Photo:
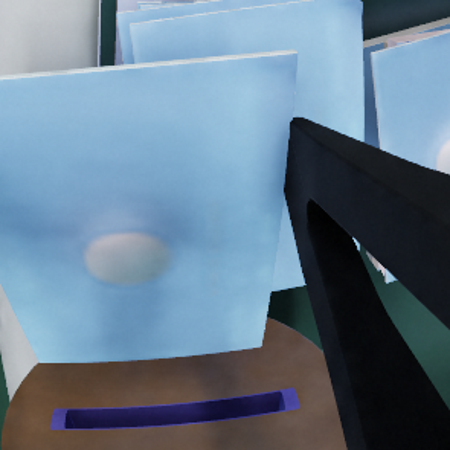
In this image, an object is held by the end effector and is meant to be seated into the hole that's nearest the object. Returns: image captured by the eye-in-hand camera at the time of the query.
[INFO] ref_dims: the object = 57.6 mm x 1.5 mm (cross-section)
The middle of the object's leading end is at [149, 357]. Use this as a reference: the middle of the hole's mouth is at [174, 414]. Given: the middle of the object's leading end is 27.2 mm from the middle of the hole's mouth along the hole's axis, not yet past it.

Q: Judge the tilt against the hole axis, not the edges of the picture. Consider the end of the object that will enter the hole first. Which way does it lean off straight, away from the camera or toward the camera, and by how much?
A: Away from the camera, 15°
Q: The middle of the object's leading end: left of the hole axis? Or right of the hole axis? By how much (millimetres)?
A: Left, 3.8 mm
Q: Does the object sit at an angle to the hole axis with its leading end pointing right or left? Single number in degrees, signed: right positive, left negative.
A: -1
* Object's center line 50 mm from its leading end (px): [129, 234]
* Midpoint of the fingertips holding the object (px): [120, 167]
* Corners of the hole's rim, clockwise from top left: [66, 409], [281, 391], [286, 409], [64, 428]
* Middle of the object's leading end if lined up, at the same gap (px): [164, 355]
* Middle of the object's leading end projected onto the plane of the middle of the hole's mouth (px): [160, 416]
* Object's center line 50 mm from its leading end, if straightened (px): [121, 195]
